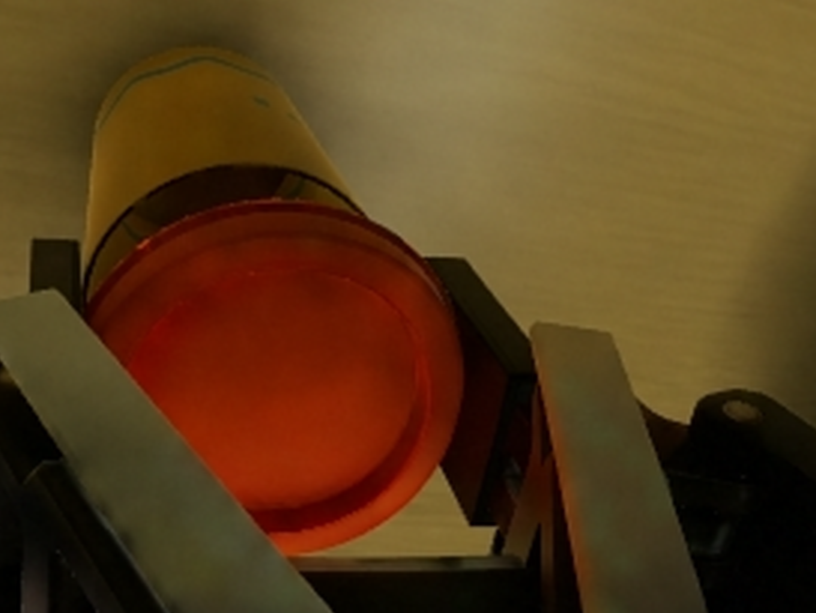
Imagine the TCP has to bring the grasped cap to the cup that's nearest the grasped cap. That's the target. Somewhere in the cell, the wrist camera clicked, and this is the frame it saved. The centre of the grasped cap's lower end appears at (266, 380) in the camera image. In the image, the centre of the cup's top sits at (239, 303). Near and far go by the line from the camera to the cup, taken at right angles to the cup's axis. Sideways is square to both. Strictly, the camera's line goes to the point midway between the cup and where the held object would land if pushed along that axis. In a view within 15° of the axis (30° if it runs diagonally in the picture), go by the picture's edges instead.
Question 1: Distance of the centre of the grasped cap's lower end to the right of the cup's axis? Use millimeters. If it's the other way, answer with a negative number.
-0.2
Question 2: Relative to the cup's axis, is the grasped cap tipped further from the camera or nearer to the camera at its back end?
Nearer
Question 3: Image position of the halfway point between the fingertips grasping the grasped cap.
(243, 304)
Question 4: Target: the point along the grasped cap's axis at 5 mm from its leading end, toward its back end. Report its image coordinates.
(273, 401)
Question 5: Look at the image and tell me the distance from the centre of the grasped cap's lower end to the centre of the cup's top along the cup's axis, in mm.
19.1
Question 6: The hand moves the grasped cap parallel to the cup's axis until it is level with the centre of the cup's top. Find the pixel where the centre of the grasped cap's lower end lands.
(239, 304)
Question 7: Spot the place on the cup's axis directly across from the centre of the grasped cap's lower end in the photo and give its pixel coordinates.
(267, 378)
